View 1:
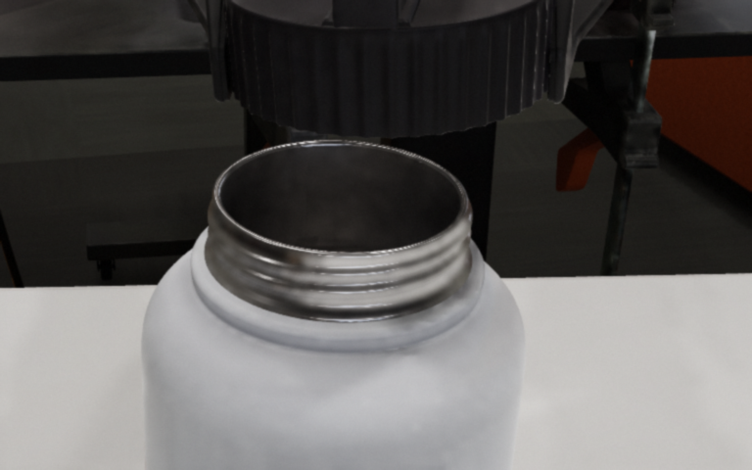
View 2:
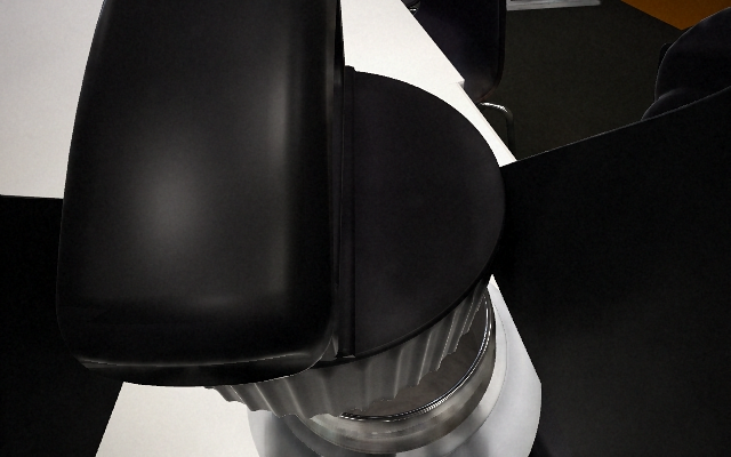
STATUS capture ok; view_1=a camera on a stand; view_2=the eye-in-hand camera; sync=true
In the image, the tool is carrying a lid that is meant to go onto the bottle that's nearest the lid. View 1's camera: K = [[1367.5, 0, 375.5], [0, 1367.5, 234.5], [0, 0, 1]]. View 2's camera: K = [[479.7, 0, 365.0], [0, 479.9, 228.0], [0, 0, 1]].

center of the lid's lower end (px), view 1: (391, 80)
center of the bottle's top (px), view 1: (341, 191)
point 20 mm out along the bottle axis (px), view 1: (344, 109)
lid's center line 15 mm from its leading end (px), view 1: (389, 13)
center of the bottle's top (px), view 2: (377, 308)
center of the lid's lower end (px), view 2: (320, 253)
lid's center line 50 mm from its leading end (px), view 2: (280, 29)
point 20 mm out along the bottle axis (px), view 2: (368, 261)
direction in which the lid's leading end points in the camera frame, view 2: [0.03, 0.62, 0.78]
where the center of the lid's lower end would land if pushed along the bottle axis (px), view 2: (340, 318)
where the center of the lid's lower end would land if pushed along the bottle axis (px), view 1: (384, 192)

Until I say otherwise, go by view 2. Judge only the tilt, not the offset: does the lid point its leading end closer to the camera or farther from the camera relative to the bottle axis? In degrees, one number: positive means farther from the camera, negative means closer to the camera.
3

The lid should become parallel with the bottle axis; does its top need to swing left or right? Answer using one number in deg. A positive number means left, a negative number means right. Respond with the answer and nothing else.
4

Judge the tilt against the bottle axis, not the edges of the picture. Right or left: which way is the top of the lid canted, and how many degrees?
Right, 4 degrees

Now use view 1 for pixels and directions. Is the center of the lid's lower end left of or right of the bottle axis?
right
